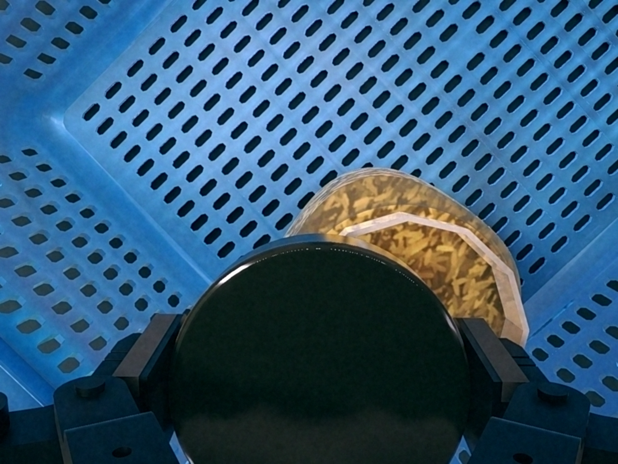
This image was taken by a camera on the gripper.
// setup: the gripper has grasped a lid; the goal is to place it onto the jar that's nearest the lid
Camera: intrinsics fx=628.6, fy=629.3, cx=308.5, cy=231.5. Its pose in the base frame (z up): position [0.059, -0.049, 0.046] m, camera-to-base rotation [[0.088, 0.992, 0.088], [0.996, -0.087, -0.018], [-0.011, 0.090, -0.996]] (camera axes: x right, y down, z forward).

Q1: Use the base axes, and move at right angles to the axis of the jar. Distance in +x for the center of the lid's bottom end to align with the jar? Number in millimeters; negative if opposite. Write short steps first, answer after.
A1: Move right ≈ 23.3 mm, along [-0.19, 0.98, 0.00]
Move away from the camera ≈ -0.6 mm, along [0.98, 0.19, 0.00]
x: 23.3 × -0.19 + -0.6 × 0.98 = -5.0 mm
Answer: -5.0
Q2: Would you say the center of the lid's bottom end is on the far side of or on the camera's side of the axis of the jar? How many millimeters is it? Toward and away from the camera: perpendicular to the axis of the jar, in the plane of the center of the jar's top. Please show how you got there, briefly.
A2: Leading end at x=318, y=366, jar at x=410, y=334
Gap along the axis ≈ 4.3 mm
Pushed straight on, it lands at x=318, y=361
Its miss has a component of 2.4 px away from the camera
Scale that way ≈ 4.02 px/mm
Offset = 2.4 / 4.02 = 0.6 mm
Answer: 0.6 mm to the far side
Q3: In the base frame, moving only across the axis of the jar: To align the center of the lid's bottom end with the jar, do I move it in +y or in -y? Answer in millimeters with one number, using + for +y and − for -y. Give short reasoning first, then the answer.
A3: Move right ≈ 23.3 mm, along [-0.19, 0.98, 0.00]
Move away from the camera ≈ -0.6 mm, along [0.98, 0.19, 0.00]
y: 23.3 × 0.98 + -0.6 × 0.19 = 22.7 mm
Answer: 22.7
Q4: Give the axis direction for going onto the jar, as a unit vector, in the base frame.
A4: [0.00, 0.00, -1.00]
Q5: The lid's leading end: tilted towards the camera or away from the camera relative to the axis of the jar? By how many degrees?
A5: 1° towards
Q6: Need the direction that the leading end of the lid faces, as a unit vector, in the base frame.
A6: [-0.02, 0.00, -1.00]
